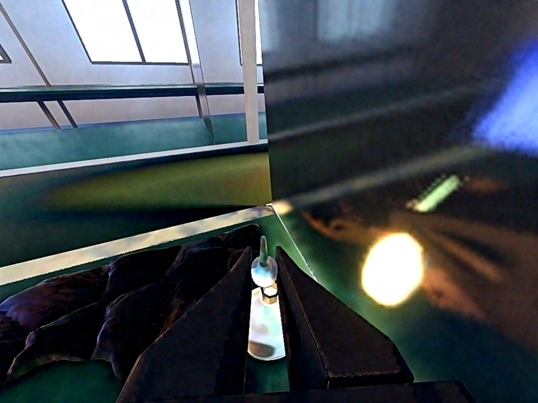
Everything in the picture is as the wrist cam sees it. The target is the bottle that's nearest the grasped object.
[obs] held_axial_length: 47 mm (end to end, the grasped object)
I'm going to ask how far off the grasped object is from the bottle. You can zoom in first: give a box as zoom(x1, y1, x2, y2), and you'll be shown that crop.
zoom(240, 190, 370, 320)
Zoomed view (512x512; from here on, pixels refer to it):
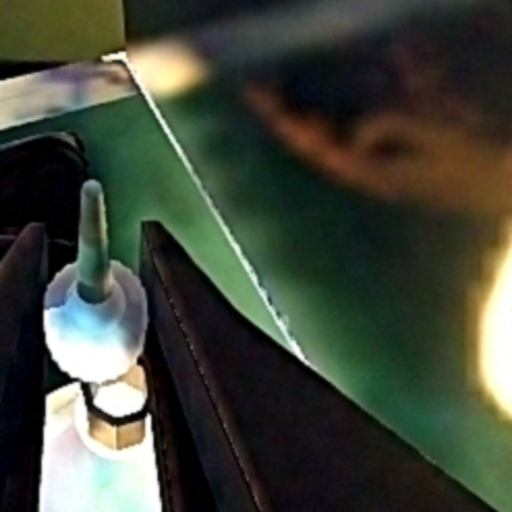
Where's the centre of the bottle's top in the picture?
[119, 386]
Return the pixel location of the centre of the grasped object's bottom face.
[96, 329]
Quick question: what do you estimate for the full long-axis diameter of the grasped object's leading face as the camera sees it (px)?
105 px
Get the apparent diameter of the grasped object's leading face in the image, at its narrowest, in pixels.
102 px
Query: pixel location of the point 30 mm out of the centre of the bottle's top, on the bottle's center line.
[121, 267]
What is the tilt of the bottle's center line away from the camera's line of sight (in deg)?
28°
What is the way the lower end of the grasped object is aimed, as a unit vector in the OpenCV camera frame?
[-0.01, 0.64, 0.77]
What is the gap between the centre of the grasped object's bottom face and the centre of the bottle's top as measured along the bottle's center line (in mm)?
4 mm
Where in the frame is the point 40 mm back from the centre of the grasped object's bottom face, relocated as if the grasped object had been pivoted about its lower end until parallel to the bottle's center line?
[92, 150]
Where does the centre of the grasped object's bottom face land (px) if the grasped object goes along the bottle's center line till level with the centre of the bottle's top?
[96, 342]
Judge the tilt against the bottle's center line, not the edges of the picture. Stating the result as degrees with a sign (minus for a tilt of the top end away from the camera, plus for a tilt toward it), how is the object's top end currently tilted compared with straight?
+14°
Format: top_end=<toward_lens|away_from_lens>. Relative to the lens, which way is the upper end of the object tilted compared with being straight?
top_end=toward_lens
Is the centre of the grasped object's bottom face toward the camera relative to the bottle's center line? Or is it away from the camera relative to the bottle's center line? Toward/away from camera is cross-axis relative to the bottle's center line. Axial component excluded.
away
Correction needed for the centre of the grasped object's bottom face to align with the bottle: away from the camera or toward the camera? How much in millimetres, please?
toward, 7 mm
